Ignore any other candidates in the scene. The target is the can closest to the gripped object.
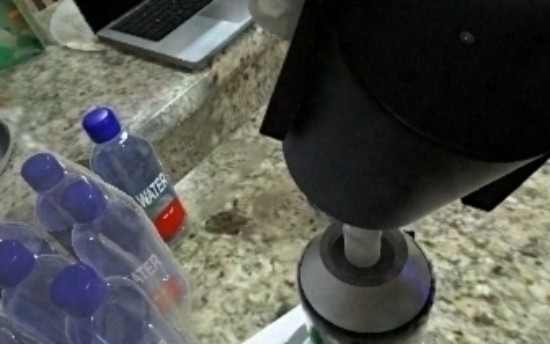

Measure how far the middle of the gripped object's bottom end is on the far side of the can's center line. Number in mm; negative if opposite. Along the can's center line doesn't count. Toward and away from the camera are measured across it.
10.6
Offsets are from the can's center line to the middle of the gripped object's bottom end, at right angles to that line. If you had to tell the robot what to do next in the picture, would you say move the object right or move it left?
I'd say move it left.
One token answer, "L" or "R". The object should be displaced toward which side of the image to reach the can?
L
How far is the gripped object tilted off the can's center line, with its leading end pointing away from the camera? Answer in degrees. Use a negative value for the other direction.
19
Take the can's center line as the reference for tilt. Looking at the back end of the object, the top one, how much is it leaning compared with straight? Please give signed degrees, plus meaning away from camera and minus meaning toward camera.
-19°
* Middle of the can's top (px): [362, 225]
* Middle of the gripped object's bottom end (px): [366, 146]
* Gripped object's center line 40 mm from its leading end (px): [443, 62]
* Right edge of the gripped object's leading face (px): [448, 158]
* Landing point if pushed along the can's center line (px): [366, 199]
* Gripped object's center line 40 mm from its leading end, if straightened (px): [366, 19]
